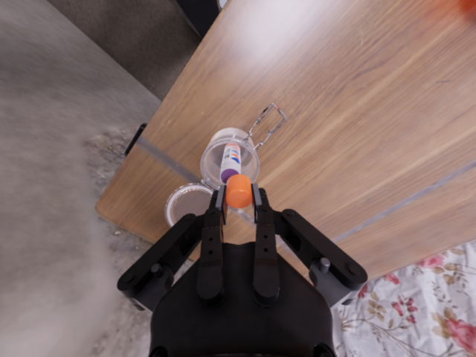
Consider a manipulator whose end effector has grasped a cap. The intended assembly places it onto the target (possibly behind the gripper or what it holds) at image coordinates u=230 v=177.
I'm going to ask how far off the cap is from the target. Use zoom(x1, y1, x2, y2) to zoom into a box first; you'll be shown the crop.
zoom(190, 150, 290, 250)
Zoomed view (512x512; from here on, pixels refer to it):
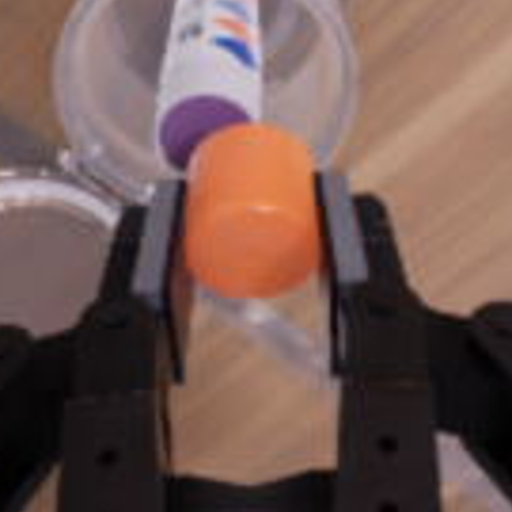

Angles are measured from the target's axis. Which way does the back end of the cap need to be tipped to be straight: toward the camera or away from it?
The back end needs to be tipped toward the camera.

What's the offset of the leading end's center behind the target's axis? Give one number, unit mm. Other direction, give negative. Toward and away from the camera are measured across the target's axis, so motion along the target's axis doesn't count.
0.0

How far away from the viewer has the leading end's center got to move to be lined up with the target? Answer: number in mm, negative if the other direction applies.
0.0

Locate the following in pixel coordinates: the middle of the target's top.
(207, 139)

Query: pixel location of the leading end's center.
(251, 172)

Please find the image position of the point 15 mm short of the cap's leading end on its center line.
(251, 221)

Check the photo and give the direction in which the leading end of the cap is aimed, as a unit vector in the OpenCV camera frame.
[-0.01, -0.62, 0.78]

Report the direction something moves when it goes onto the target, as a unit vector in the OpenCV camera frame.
[-0.01, -0.50, 0.87]

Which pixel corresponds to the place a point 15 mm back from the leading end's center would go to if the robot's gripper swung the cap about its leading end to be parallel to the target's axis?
(251, 212)

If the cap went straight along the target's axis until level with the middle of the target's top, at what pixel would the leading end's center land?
(250, 141)

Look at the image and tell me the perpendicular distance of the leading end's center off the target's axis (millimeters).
10.1

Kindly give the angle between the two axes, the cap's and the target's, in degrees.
9
